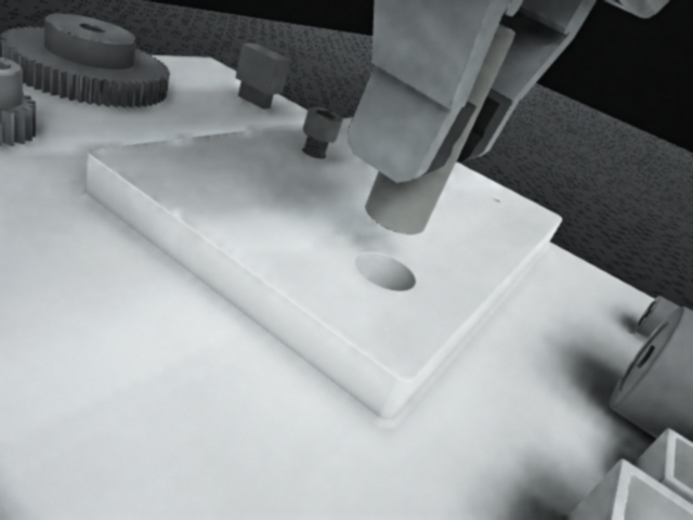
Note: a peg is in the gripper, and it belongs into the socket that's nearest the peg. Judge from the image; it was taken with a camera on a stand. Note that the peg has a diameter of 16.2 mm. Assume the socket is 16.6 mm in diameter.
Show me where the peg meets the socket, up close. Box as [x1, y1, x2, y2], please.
[270, 130, 450, 310]
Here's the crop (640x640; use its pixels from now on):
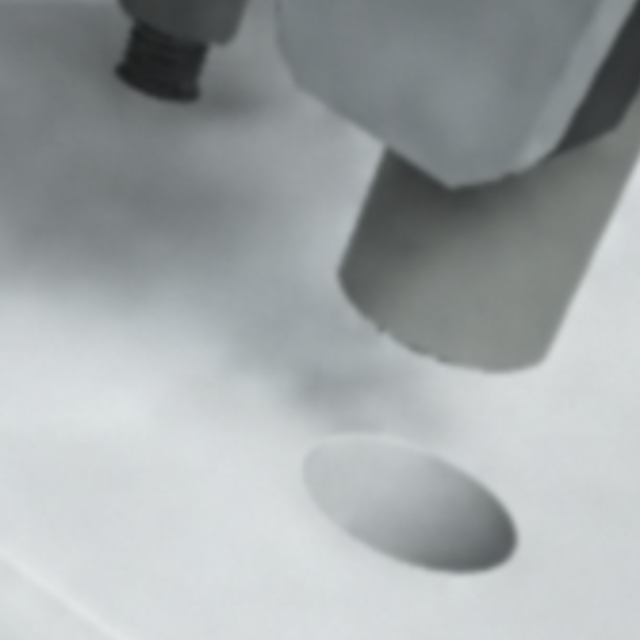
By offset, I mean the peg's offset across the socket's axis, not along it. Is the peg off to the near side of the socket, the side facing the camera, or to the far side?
far
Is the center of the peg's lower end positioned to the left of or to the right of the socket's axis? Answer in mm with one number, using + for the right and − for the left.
-3
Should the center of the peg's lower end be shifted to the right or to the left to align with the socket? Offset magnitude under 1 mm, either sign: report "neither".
right
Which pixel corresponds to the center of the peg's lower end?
(441, 313)
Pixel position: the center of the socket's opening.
(410, 499)
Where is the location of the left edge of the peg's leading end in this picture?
(337, 269)
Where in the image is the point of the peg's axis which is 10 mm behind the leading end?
(494, 189)
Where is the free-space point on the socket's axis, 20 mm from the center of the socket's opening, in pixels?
(510, 266)
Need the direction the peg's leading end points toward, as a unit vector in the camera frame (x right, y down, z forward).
[-0.32, 0.81, 0.50]
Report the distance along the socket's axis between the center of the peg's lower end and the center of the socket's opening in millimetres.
14 mm
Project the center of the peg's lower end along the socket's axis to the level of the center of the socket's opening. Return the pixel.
(375, 472)
